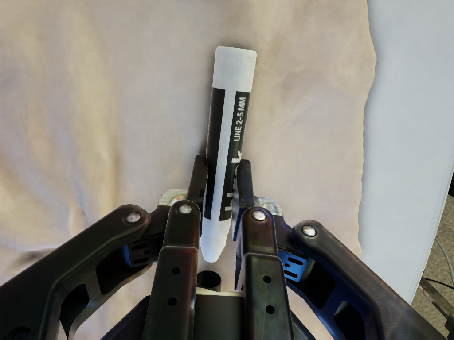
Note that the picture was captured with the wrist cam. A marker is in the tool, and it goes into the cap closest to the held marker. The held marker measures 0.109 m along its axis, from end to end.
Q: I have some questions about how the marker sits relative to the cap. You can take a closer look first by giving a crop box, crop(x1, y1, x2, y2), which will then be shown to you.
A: crop(130, 170, 290, 330)
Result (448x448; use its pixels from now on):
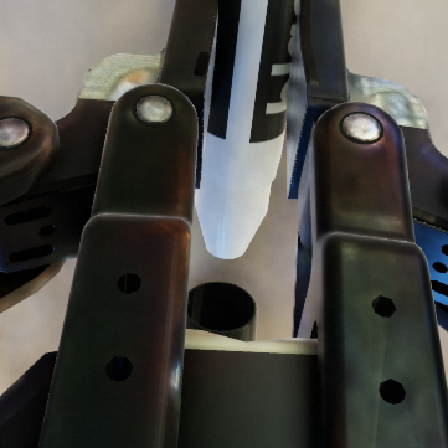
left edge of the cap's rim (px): (184,302)
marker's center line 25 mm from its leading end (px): (239,136)
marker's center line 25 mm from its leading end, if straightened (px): (238,136)

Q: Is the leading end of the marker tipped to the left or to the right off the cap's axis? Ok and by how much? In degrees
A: 0.5° left
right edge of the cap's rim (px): (254,309)
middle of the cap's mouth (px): (219,305)

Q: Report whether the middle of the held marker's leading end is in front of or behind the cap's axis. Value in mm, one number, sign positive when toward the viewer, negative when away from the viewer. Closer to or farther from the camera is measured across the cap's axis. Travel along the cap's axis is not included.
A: 1.5

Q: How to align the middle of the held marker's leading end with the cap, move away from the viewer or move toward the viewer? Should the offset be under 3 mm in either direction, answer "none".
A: none
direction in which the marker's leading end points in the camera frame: [-0.12, 0.94, 0.33]
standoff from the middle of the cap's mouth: 15.9 mm
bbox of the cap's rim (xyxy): [184, 282, 254, 331]
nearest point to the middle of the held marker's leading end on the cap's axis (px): (227,241)
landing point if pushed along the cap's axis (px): (218,310)
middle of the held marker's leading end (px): (225,246)

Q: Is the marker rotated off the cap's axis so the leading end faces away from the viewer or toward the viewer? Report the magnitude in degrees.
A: 0.6° away

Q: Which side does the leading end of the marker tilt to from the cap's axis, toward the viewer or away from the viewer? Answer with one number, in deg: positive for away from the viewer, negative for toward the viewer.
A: 0.6
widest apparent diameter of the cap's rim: 70 px
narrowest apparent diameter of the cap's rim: 48 px
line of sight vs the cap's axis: 50.2°
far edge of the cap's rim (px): (222,282)
